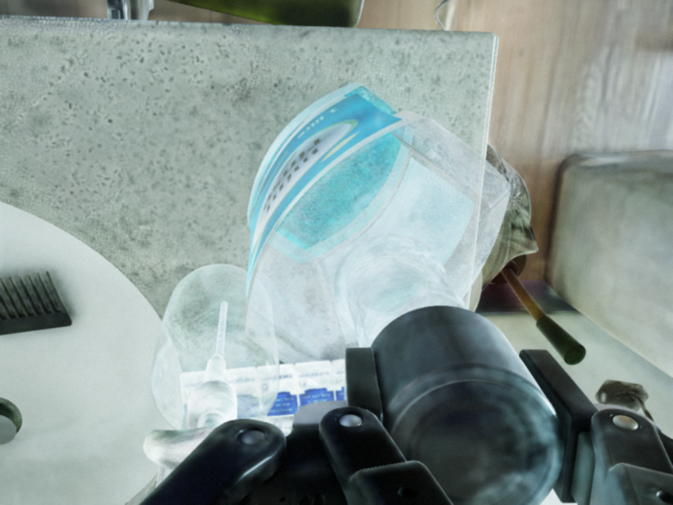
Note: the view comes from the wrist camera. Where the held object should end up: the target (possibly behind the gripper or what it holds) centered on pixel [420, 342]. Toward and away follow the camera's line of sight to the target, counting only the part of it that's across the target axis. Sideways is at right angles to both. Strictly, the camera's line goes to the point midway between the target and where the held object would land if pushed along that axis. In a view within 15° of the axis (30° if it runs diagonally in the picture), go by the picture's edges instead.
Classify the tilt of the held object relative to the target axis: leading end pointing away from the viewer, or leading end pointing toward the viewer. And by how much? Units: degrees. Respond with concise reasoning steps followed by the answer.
Leading end at [439, 375]
30 mm back along its center line: [460, 428]
If it were straight, that would be at [476, 443]
The difference has a component of 19.0 px toward the viewer
At about 3.44 px/mm, that's 19.0 / 3.44 = 5.5 mm
Its tail end leans asin(5.5 / 30) = 11° that way, so its leading end points away from the viewer
Answer: 11° away
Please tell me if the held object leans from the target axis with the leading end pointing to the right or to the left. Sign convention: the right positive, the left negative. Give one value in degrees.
3
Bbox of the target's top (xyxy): [366, 291, 474, 391]
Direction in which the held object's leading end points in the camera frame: [0.00, -0.21, 0.98]
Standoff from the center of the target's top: 20.0 mm
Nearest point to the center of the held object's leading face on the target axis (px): [439, 376]
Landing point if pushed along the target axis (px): [421, 342]
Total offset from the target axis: 0.3 mm
